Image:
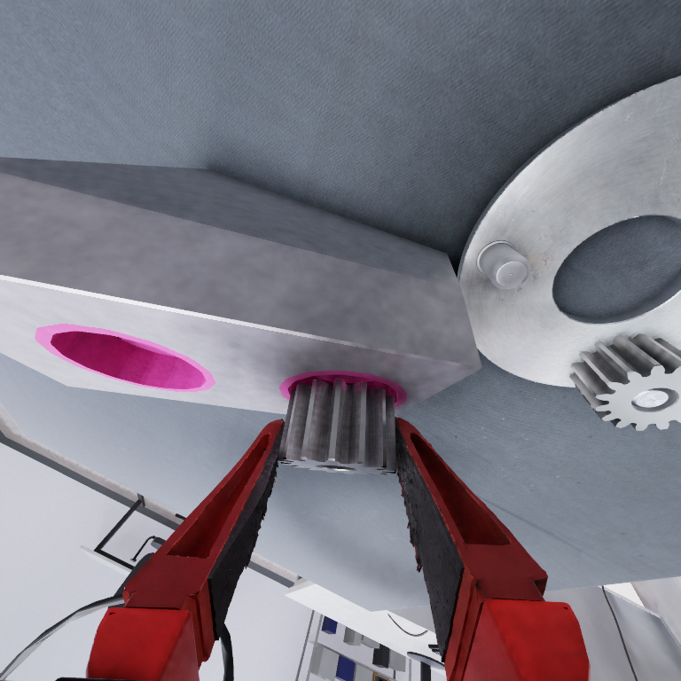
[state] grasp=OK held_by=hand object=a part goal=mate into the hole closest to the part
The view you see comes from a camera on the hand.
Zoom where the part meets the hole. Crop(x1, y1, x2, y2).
crop(250, 320, 450, 520)
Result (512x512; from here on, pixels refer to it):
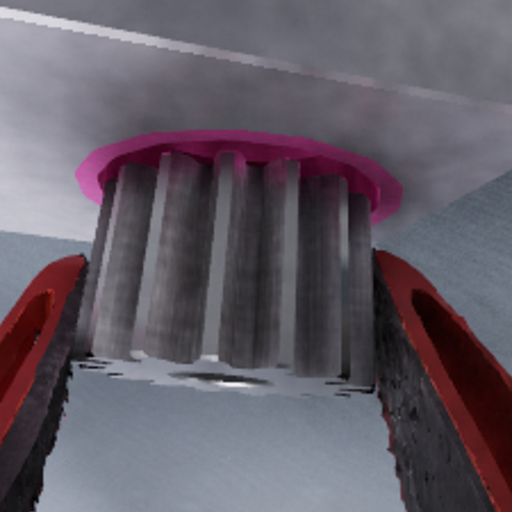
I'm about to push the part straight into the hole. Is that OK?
Yes. It's lined up and straight, so push it straight in.
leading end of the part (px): (237, 202)
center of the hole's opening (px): (237, 197)
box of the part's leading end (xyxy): [106, 148, 369, 241]
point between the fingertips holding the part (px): (231, 258)
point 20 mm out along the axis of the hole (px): (229, 330)
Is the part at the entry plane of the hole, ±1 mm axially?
yes
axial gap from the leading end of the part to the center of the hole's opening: 1.0 mm
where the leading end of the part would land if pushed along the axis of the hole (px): (237, 197)
